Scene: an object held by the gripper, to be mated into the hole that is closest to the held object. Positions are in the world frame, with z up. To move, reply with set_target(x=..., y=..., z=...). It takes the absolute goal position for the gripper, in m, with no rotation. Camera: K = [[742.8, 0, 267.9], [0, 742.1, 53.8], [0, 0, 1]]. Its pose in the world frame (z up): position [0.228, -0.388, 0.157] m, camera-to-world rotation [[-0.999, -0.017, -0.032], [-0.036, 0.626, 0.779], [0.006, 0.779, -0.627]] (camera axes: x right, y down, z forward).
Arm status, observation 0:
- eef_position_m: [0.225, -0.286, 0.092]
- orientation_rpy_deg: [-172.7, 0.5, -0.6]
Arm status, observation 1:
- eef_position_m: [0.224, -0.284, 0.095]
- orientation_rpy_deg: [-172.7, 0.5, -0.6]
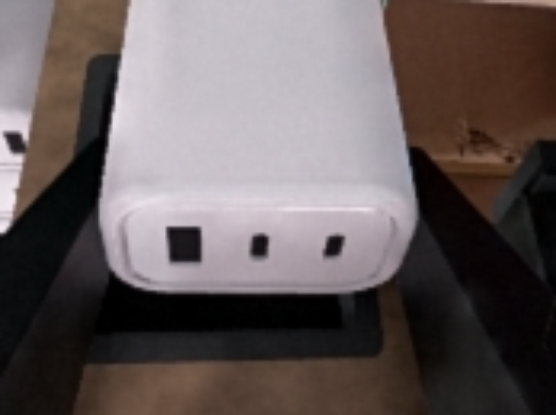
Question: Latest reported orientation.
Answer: [-172.7, 0.5, -0.6]
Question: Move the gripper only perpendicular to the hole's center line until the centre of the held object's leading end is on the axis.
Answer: set_target(x=0.230, y=-0.284, z=0.095)
